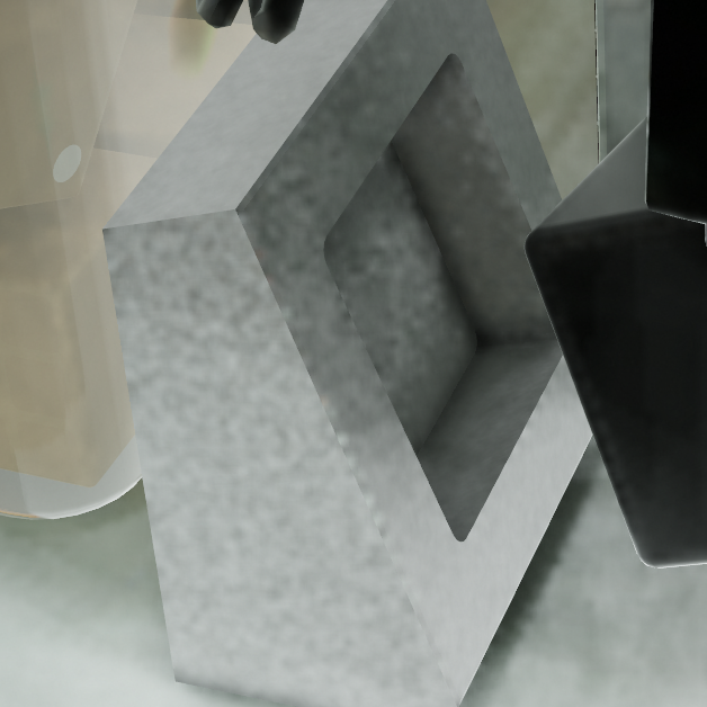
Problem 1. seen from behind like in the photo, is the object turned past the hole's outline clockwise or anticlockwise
clockwise
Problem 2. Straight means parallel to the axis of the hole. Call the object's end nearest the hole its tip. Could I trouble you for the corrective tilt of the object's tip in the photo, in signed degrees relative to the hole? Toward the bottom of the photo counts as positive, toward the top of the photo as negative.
-2°
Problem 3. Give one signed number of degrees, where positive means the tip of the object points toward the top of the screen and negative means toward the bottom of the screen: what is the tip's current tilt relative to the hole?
-2
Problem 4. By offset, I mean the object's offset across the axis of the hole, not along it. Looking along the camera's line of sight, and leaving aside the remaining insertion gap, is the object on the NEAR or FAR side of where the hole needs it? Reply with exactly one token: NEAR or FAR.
FAR
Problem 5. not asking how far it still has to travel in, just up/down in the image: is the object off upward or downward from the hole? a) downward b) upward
a
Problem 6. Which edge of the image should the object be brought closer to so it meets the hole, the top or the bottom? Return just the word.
top
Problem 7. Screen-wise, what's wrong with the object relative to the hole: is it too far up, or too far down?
It's too far down on the screen.
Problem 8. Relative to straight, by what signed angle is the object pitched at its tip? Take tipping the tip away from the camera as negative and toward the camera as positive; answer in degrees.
-3°
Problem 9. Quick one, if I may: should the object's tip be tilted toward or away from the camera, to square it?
Toward
